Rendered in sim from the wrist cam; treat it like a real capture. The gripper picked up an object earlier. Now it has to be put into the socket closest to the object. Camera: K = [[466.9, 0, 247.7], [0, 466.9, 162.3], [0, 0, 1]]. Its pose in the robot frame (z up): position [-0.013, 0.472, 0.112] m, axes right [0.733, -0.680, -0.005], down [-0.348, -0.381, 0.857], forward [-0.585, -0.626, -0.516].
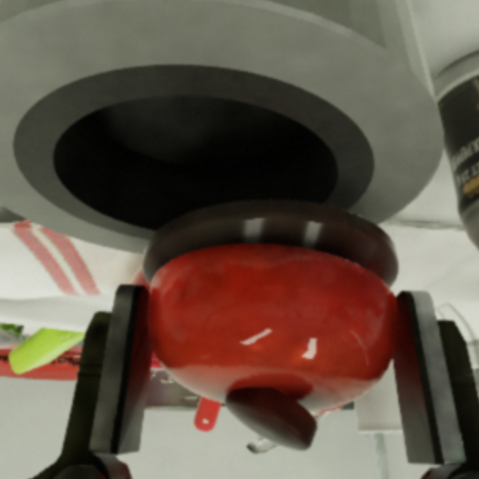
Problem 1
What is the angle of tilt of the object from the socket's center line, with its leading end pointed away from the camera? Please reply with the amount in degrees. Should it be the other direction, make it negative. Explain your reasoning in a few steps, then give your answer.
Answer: If it were straight, the object would be seen about 71° from end-on
It's seen about 65° from end-on
Its tail end leans 71 - 65 = 6° closer to the camera, so its leading end points farther from the camera
Final answer: 6

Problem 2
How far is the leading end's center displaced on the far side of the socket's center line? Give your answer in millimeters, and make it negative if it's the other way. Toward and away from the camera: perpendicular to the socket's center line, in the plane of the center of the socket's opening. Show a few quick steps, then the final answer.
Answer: Leading end at (269, 265), socket at (198, 183)
Gap along the axis ≈ 15.8 mm
Pushed straight in, it lands at (268, 215)
Its miss has a component of 30.9 px farther from the camera
Scale that way ≈ 1.53 px/mm
Offset = 30.9 / 1.53 = 20.2 mm
Final answer: 20.2

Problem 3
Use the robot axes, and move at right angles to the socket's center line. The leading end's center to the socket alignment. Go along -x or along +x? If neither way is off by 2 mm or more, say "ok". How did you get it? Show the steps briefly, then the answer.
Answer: Move right ≈ -20.3 mm, along [0.71, -0.70, 0.00]
Move farther from the camera ≈ -20.2 mm, along [-0.70, -0.71, 0.00]
x: -20.3 × 0.71 + -20.2 × -0.7 = -0.3 mm
Final answer: ok

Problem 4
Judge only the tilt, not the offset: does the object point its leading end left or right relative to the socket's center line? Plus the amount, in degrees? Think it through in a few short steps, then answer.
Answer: Leading end at (269, 265)
30 mm back along its center line: (270, 375)
If it were straight, that would be at (271, 377)
The difference has a component of 1.9 px left
At about 3.89 px/mm, that's 1.9 / 3.89 = 0.5 mm
Its tail end leans asin(0.5 / 30) = 1° that way, so its leading end points right
Final answer: right, 1°

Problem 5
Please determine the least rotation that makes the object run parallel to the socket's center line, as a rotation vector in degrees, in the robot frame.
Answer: [5, -4, 0]

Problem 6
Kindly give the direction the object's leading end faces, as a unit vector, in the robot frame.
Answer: [-0.06, -0.09, -0.99]

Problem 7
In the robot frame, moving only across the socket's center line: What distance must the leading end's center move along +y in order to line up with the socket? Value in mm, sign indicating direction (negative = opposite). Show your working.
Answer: Move right ≈ -20.3 mm, along [0.71, -0.70, 0.00]
Move farther from the camera ≈ -20.2 mm, along [-0.70, -0.71, 0.00]
y: -20.3 × -0.7 + -20.2 × -0.71 = 28.6 mm
Final answer: 28.6

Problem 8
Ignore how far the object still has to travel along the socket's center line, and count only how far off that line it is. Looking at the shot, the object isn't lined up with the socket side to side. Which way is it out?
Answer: Right

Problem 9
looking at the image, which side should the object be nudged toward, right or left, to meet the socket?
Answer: left

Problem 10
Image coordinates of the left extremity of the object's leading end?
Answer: (145, 261)
